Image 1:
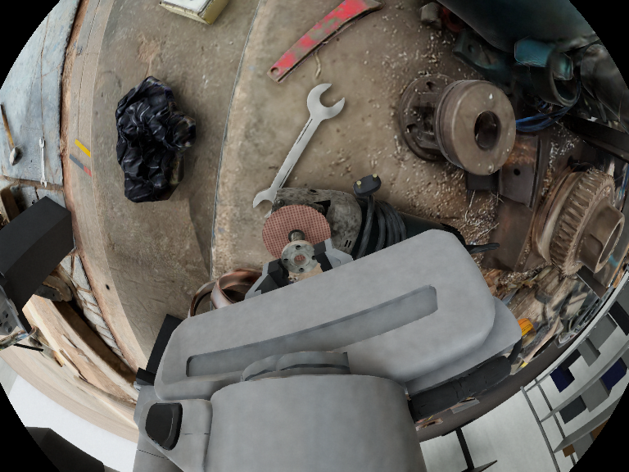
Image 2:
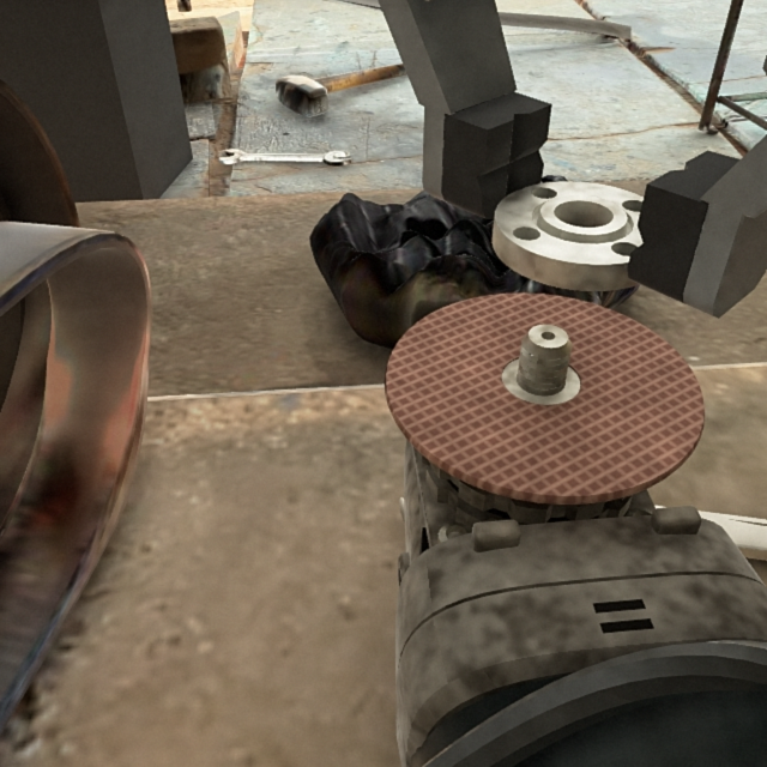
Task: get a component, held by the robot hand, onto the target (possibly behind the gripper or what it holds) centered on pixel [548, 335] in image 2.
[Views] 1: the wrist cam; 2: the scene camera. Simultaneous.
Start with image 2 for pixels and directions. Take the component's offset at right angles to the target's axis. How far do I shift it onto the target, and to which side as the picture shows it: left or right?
2.5 mm to the left

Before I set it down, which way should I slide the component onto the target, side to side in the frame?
Left

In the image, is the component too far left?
No

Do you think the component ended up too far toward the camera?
Yes
